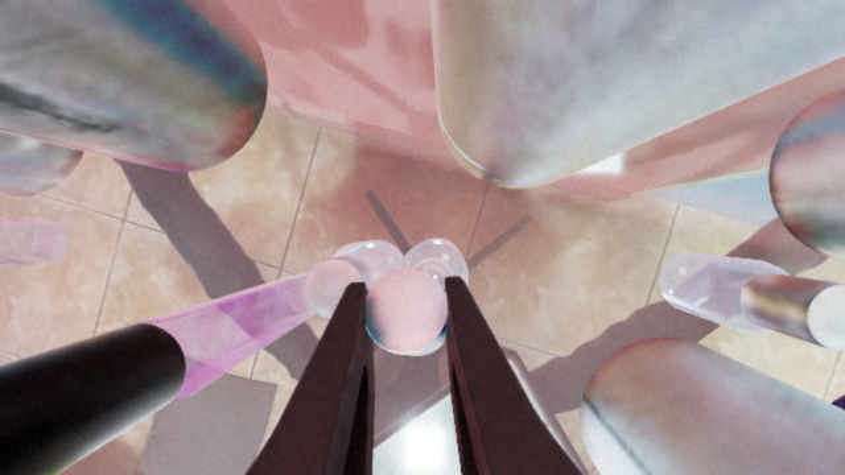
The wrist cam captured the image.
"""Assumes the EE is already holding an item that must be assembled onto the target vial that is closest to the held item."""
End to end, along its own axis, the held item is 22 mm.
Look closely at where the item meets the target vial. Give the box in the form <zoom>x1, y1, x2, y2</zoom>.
<zoom>360, 230, 550, 420</zoom>
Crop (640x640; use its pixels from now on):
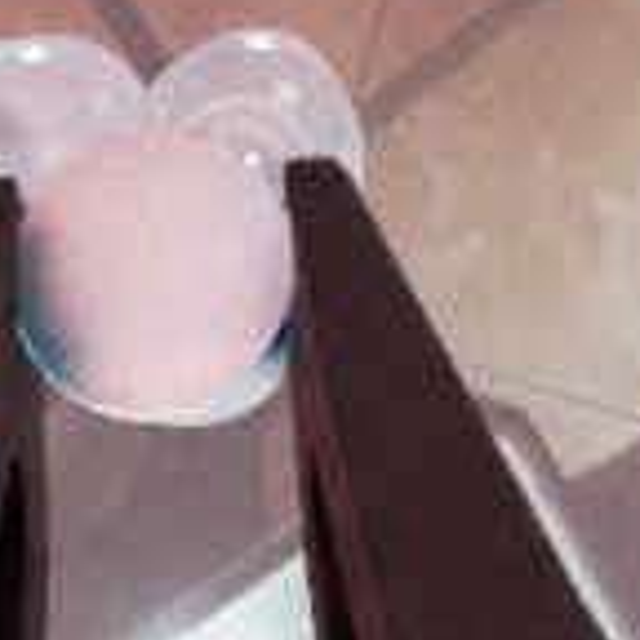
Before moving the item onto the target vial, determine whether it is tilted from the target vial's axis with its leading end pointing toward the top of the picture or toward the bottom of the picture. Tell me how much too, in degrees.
down, 20°
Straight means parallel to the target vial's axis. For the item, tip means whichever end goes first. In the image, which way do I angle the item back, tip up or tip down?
Tip up
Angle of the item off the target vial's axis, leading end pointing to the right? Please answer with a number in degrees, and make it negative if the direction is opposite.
+2
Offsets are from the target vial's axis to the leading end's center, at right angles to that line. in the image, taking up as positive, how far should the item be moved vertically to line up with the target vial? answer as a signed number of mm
+6.4 mm
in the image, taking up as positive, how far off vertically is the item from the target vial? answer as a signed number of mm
-6.4 mm
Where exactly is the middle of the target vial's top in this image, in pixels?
(238, 184)
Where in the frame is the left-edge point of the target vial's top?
(166, 183)
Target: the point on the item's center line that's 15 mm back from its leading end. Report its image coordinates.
(164, 281)
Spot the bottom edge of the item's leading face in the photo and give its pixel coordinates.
(186, 426)
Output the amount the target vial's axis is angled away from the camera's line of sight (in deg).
9°
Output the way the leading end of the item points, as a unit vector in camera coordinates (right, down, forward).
[0.09, 0.31, 0.95]
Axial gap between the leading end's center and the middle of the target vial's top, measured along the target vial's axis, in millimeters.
Can't tell exactly when looking along the axis: roughly 9 to 21 mm. A side view would help.
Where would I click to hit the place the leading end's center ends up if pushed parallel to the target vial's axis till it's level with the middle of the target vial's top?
(206, 258)
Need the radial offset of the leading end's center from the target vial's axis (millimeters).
6.9 mm
